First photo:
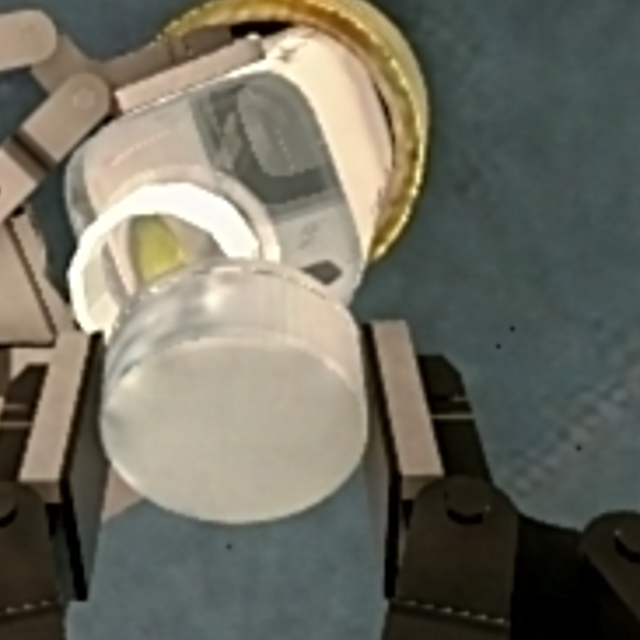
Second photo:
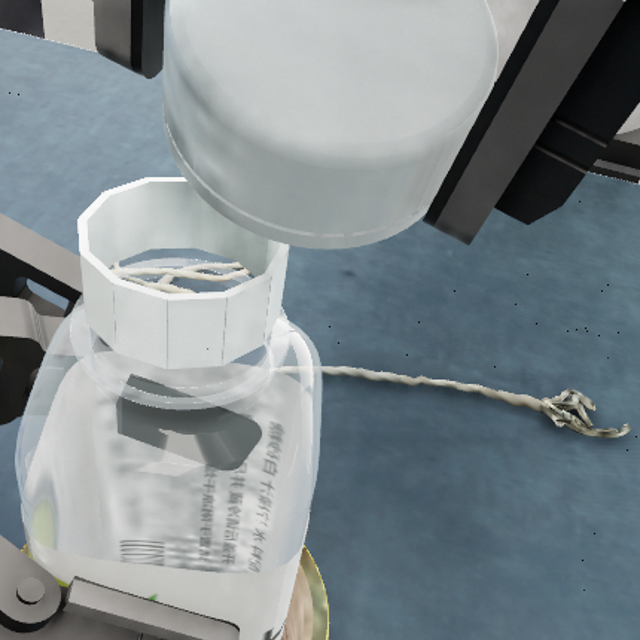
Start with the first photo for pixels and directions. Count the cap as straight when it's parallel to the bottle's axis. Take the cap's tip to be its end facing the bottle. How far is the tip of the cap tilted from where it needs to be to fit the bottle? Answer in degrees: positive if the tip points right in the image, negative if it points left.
-10°
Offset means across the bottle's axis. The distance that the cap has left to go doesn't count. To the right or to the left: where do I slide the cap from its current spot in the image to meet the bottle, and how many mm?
To the left, 20 mm
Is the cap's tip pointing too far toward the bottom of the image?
No
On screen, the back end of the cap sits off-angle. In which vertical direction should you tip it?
Up
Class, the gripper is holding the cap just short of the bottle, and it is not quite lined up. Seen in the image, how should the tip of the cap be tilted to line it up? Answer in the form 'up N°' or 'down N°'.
down 19°
